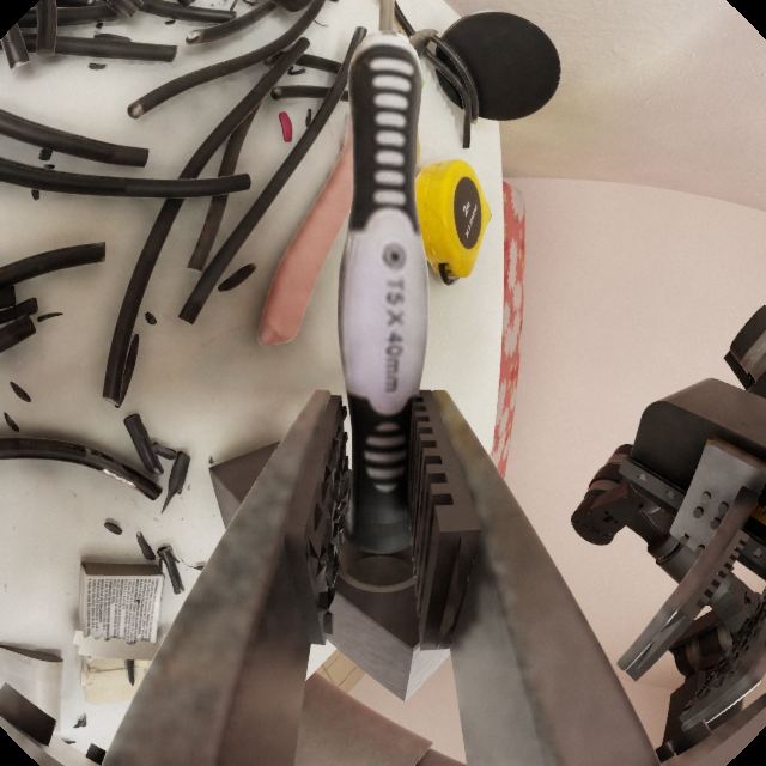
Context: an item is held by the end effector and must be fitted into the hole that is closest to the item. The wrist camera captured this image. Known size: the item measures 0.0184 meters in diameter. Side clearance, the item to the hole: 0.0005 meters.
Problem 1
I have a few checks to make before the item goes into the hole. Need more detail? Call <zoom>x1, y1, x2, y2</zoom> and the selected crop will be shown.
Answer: <zoom>170, 190, 600, 620</zoom>
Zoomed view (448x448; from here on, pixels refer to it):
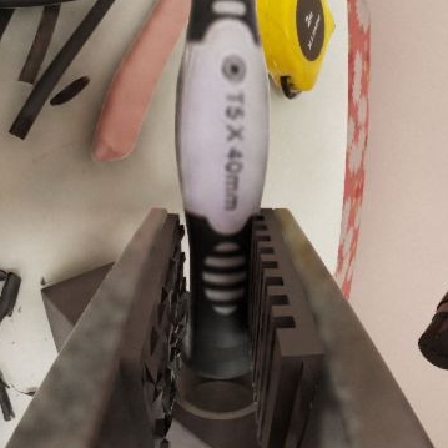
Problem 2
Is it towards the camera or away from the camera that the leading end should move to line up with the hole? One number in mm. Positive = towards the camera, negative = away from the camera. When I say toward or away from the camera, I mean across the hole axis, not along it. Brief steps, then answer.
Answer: Leading end at (220, 354), hole at (220, 379)
Gap along the axis ≈ 5.3 mm
Pushed straight in, it lands at (220, 371)
Its miss has a component of 7.7 px away from the camera
Scale that way ≈ 3.14 px/mm
Offset = 7.7 / 3.14 = 2.5 mm
Answer: +2.5
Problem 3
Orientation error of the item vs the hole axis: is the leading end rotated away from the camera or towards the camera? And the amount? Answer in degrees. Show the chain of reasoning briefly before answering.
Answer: If it were straight, the item would be seen about 47° from end-on
It's seen about 49° from end-on
Its back end leans 49 - 47 = 2° away from the camera, so its leading end points towards the camera
Answer: 2° towards
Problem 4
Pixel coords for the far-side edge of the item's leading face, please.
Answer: (220, 330)
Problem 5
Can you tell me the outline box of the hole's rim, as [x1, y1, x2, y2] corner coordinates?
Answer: [176, 350, 264, 412]
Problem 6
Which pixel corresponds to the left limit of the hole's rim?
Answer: (176, 378)
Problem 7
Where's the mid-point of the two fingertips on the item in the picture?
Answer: (219, 266)
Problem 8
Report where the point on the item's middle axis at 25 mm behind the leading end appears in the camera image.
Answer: (221, 251)
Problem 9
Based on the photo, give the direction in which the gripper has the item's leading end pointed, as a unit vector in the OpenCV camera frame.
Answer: [-0.01, 0.95, 0.30]
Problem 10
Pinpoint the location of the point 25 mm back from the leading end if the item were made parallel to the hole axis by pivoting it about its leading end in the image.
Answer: (221, 253)
